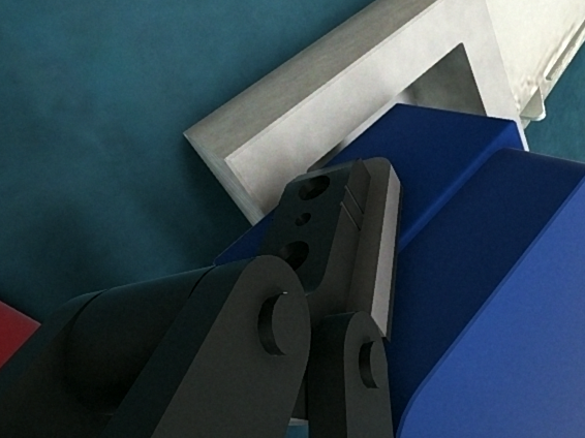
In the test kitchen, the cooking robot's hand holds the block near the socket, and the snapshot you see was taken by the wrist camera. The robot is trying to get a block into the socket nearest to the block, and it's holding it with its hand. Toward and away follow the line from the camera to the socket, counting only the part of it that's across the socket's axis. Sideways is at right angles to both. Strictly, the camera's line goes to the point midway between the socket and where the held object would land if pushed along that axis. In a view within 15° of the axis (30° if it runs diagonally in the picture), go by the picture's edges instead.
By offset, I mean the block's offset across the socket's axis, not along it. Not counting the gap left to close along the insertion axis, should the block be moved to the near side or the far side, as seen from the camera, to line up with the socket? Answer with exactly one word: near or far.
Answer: far

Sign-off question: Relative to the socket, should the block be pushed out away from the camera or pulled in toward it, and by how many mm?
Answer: Out away from the camera, 13.5 mm

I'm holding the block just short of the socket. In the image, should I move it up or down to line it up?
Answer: up
